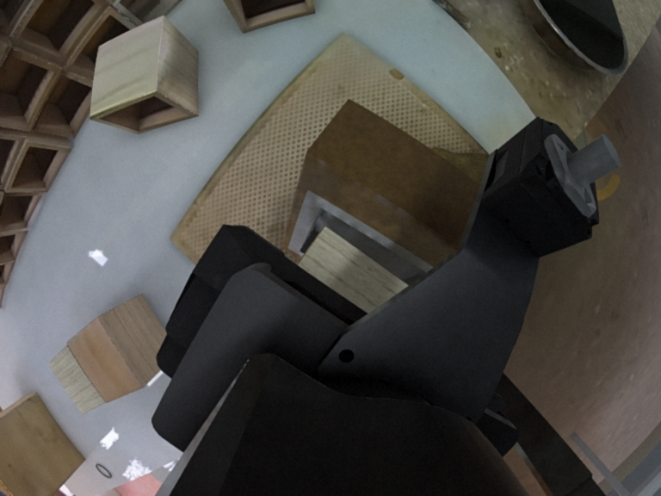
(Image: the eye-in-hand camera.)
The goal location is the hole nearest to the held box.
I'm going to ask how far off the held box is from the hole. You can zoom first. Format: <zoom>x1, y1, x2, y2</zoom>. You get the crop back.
<zoom>250, 80, 550, 380</zoom>
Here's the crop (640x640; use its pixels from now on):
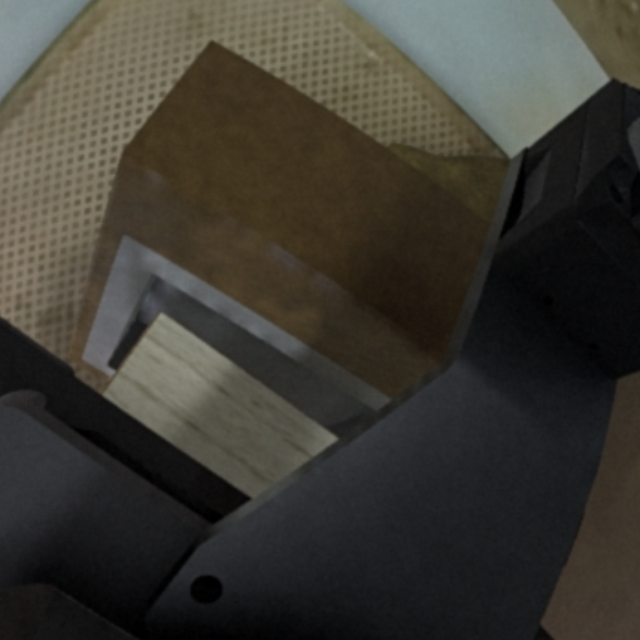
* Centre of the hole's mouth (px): (243, 399)
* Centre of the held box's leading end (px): (236, 440)
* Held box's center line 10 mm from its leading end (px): (220, 466)
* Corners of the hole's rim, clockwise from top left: (152, 272), (430, 445), (298, 478), (106, 365)
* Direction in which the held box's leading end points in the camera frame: [0.51, -0.75, 0.42]
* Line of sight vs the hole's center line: 70°
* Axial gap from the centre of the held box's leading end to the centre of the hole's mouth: 11.5 mm
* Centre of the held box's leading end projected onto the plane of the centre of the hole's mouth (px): (251, 408)

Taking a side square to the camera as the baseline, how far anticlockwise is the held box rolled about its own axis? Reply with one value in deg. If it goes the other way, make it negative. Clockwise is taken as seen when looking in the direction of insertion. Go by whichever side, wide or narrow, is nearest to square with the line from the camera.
-12

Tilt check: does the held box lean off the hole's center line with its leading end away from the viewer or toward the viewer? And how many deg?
Away, 5°

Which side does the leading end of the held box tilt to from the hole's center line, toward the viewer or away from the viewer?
Away

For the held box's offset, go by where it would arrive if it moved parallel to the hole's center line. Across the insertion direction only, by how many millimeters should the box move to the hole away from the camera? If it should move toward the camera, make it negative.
-4.0 mm

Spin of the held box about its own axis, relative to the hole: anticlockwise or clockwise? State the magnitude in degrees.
Clockwise, 1°

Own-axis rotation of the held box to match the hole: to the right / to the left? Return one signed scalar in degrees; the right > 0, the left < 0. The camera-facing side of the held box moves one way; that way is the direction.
-1

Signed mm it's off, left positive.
-3.7 mm

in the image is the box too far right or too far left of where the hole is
too far right

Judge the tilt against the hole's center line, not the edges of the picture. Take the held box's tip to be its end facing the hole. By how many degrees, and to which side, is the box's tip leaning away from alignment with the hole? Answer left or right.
3 degrees, right

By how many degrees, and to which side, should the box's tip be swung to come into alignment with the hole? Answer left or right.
3 degrees, left
